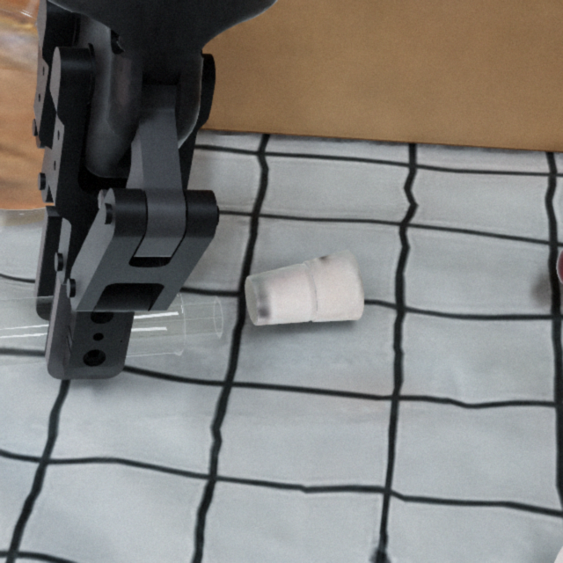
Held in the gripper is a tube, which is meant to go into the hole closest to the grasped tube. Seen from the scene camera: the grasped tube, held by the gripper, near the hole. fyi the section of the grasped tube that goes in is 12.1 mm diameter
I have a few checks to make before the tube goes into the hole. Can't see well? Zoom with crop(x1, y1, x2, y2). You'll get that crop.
crop(170, 250, 300, 380)
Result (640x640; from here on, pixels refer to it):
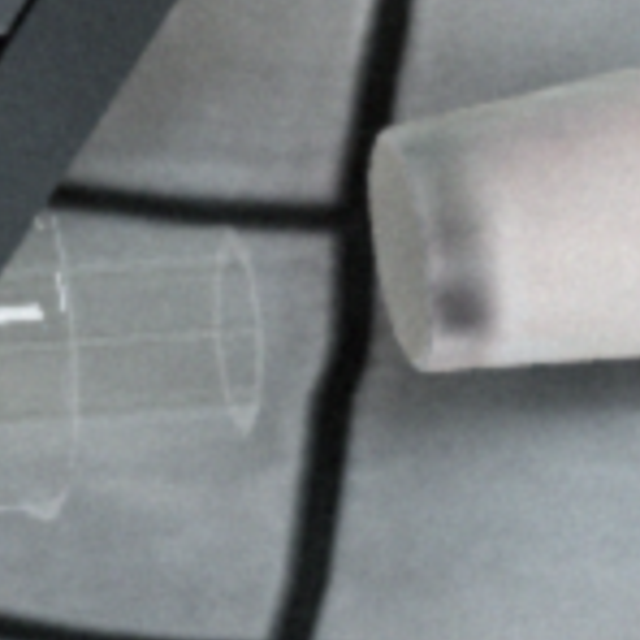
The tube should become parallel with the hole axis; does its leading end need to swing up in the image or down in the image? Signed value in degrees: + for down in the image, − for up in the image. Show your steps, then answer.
Leading end at (237, 331)
10 mm back along its center line: (76, 343)
If it were straight, that would be at (76, 357)
The difference has a component of 13.9 px up in the image
At about 16.63 px/mm, that's 13.9 / 16.63 = 0.8 mm
Its back end leans asin(0.8 / 10) = 5° that way, so its leading end points down in the image
=> -5
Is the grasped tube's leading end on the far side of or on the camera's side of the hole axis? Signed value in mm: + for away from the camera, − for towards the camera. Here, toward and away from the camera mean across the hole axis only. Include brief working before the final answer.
Leading end at (237, 331), hole at (399, 250)
Gap along the axis ≈ 10.0 mm
Pushed straight in, it lands at (398, 305)
Its miss has a component of 9.8 px away from the camera
Scale that way ≈ 3.56 px/mm
Offset = 9.8 / 3.56 = 2.8 mm
=> 2.8
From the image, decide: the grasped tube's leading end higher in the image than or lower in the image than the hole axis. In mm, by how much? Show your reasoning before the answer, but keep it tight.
Leading end at (237, 331), hole at (399, 250)
Gap along the axis ≈ 10.0 mm
Pushed straight in, it lands at (398, 305)
Its miss has a component of 54.0 px down in the image
Scale that way ≈ 16.51 px/mm
Offset = 54.0 / 16.51 = 3.3 mm
=> lower, 3.3 mm
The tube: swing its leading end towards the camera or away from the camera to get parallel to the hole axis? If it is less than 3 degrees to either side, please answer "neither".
neither
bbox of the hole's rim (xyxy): [370, 142, 428, 358]
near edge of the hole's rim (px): (423, 246)
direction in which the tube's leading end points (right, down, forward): [0.96, -0.07, 0.26]
